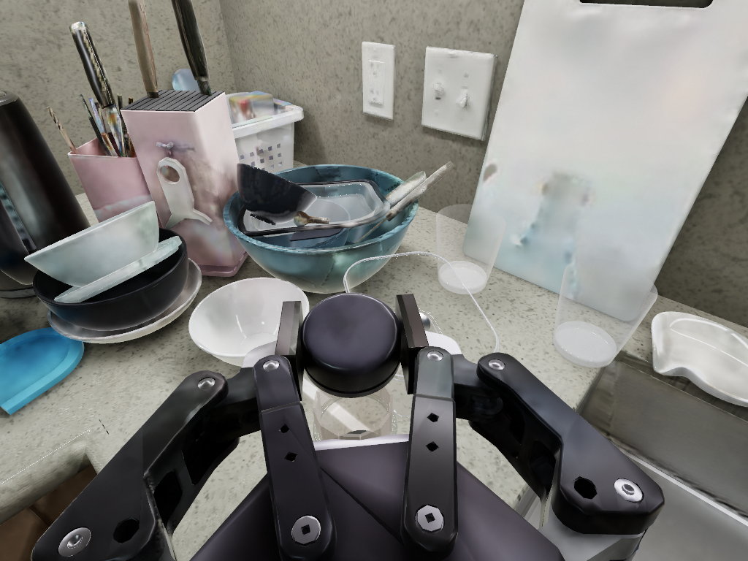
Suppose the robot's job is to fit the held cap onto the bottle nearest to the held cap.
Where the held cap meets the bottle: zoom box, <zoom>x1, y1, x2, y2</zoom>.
<zoom>220, 260, 430, 470</zoom>
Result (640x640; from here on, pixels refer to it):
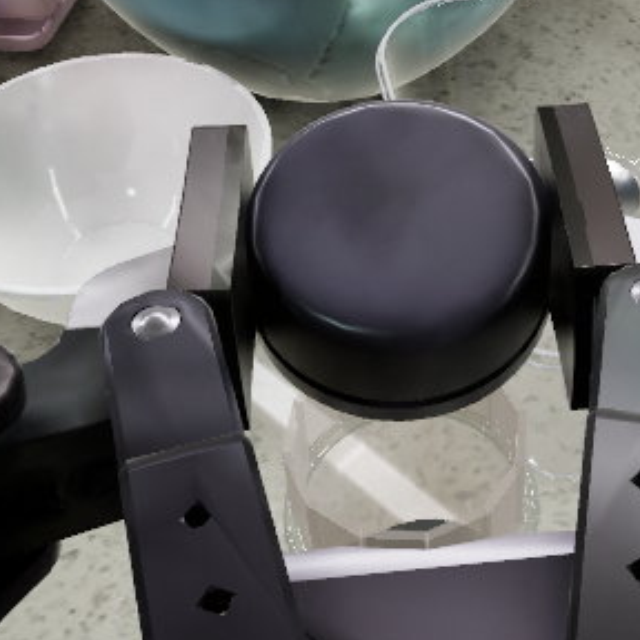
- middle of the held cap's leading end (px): (401, 283)
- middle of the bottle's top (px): (406, 431)
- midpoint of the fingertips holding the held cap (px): (395, 165)
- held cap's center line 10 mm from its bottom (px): (400, 241)
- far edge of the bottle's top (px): (400, 337)
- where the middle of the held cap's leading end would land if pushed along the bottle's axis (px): (407, 396)
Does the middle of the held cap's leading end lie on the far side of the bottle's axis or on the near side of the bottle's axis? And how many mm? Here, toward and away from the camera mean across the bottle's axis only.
6 mm to the far side
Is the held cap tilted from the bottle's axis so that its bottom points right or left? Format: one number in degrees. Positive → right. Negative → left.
-1
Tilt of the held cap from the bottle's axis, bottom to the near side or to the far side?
far side
